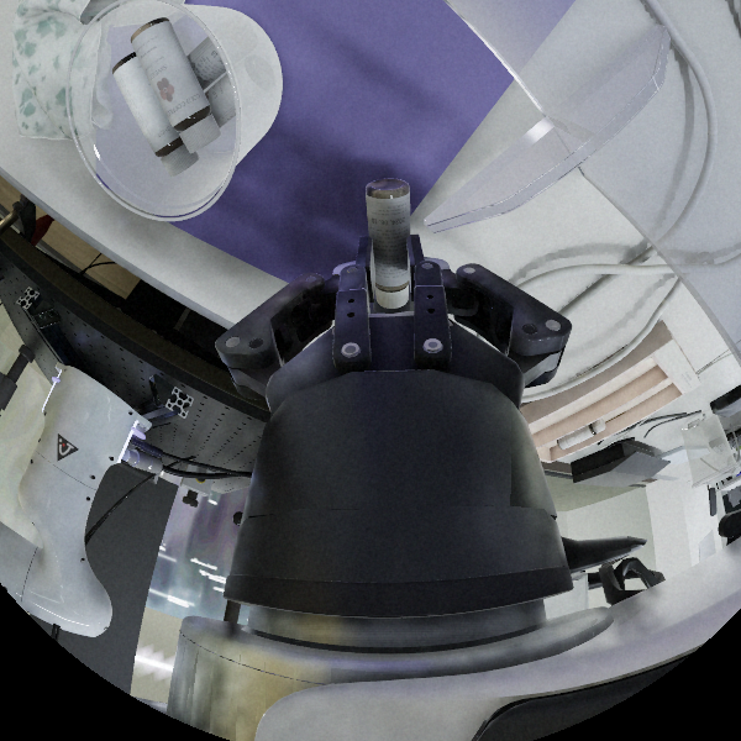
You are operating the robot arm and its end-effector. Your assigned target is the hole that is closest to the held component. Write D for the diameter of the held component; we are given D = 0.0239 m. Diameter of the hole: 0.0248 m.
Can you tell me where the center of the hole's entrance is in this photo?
(391, 305)

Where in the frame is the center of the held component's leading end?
(392, 299)

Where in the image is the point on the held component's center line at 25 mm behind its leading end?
(391, 266)

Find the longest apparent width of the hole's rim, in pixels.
37

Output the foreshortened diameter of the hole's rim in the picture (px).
27

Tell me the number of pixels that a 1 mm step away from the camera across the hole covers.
1.1

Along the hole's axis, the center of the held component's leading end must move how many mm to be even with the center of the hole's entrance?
5.4 mm

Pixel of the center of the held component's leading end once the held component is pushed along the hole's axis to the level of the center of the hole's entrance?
(392, 304)

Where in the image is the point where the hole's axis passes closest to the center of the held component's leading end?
(391, 299)

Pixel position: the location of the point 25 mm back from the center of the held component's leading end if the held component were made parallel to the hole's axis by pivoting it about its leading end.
(391, 269)

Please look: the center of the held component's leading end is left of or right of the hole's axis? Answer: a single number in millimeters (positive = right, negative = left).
0.5

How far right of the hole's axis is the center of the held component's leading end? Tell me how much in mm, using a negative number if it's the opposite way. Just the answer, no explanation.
0.5

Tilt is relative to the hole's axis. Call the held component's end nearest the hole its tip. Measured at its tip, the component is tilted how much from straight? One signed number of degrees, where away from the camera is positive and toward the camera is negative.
-7°

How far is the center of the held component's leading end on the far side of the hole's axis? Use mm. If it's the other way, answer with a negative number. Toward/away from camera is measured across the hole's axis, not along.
0.6
